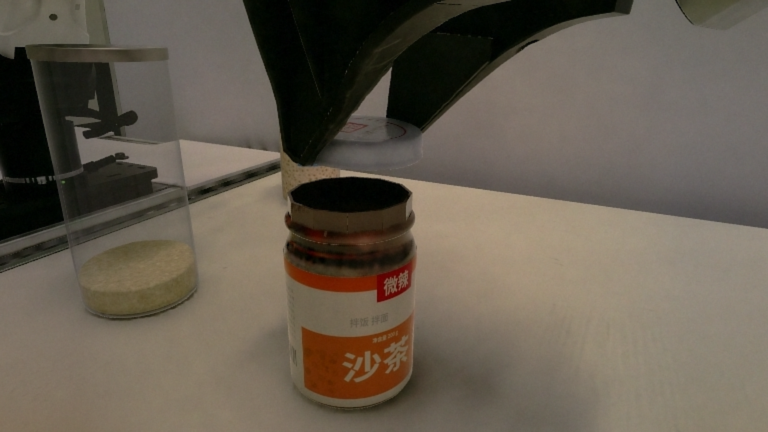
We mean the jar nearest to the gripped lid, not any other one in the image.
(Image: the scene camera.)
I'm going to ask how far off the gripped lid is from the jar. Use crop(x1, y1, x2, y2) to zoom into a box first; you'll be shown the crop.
crop(200, 50, 430, 280)
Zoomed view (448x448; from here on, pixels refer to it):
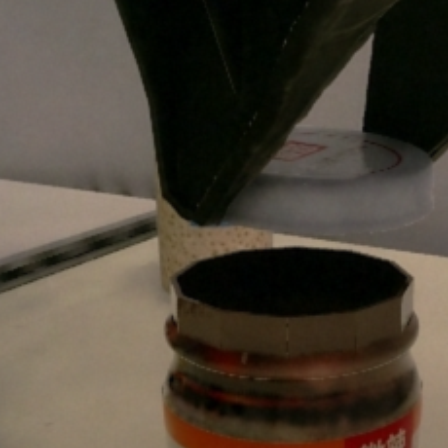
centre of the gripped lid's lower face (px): [305, 196]
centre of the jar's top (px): [292, 277]
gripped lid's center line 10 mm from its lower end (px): [307, 155]
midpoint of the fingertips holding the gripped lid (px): [324, 205]
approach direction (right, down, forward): [-0.01, 0.94, 0.34]
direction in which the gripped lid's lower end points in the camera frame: [-0.07, 0.92, 0.38]
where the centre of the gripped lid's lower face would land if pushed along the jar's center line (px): [305, 253]
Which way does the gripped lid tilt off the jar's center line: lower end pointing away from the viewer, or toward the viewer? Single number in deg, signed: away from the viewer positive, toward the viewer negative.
3
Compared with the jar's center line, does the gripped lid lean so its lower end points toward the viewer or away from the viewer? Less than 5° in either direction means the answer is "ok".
ok
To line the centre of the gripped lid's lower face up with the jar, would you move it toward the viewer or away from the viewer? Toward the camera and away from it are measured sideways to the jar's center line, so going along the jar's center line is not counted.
toward
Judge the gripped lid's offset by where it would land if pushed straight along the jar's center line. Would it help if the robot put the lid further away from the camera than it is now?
No
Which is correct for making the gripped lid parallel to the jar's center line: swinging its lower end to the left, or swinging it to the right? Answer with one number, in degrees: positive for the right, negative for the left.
3
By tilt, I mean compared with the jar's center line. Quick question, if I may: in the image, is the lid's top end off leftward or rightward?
It is off 3° rightward.
